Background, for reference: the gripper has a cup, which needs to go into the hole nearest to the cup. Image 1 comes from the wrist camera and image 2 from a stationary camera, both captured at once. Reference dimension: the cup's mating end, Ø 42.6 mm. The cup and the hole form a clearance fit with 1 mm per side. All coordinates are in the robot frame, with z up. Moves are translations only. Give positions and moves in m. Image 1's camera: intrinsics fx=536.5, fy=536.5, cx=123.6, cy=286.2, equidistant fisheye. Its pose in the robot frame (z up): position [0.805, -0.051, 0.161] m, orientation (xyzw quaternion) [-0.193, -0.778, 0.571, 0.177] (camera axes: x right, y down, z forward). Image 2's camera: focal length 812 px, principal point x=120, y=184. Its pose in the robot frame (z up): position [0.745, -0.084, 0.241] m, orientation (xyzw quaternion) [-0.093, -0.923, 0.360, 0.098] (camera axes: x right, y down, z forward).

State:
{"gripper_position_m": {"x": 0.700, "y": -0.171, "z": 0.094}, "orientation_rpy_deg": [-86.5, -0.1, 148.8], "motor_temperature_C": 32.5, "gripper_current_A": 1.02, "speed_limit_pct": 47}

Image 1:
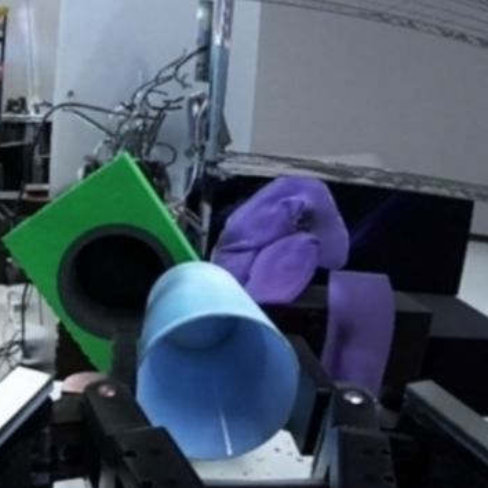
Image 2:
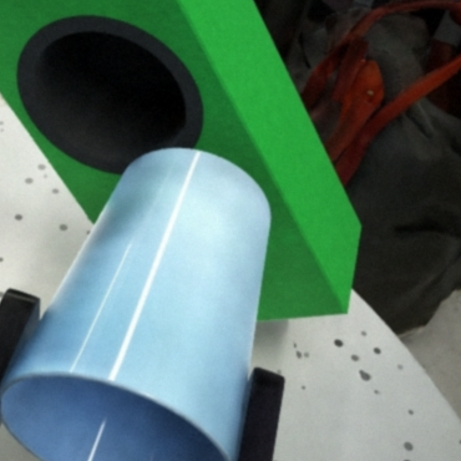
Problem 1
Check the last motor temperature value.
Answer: 32.5 C
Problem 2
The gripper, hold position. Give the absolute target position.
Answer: {"x": 0.700, "y": -0.171, "z": 0.094}
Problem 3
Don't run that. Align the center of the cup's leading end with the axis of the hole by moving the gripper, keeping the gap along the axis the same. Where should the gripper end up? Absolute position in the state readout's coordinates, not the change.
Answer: {"x": 0.727, "y": -0.188, "z": 0.094}
